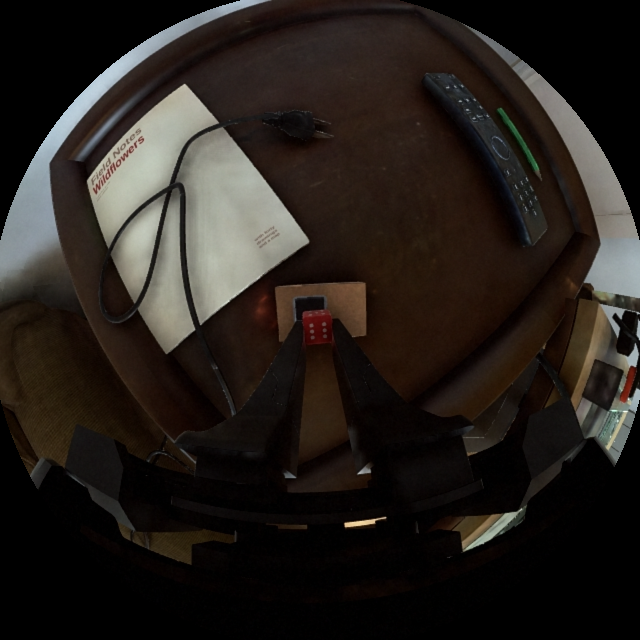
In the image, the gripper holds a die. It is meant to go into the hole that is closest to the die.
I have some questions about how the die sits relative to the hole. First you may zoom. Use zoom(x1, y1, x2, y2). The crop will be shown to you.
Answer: zoom(260, 280, 360, 380)
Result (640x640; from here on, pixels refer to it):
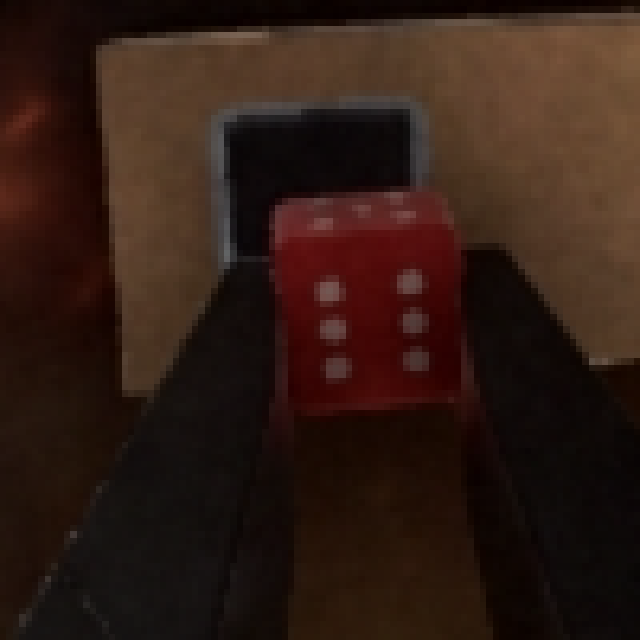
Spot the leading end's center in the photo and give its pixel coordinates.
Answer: (363, 272)
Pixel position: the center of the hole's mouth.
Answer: (322, 210)
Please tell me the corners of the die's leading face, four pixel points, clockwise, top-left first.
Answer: (270, 198), (441, 182), (452, 343), (288, 360)
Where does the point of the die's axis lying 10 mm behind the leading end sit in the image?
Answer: (370, 309)
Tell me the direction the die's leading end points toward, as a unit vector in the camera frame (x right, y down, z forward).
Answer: [-0.07, -0.27, 0.96]
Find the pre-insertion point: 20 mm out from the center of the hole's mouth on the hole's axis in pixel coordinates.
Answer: (328, 256)
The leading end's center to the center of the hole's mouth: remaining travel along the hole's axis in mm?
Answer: Can't tell exactly when looking along the axis: about 0 to 10 mm. A look from the side would settle it.
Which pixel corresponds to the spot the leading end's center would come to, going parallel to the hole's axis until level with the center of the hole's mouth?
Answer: (362, 268)
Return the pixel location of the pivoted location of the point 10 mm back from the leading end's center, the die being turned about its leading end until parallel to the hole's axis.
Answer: (369, 299)
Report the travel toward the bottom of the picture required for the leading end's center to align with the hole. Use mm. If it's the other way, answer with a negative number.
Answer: -5.0
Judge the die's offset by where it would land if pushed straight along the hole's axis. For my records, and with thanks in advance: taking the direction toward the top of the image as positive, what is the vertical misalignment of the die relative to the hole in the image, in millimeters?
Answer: -5.0 mm
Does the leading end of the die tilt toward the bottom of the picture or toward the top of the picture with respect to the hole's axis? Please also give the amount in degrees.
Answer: 5 degrees up
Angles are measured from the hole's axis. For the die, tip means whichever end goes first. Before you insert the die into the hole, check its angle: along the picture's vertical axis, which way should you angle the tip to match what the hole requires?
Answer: Down
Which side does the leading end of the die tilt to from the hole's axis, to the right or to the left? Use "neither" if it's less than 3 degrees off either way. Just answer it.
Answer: neither
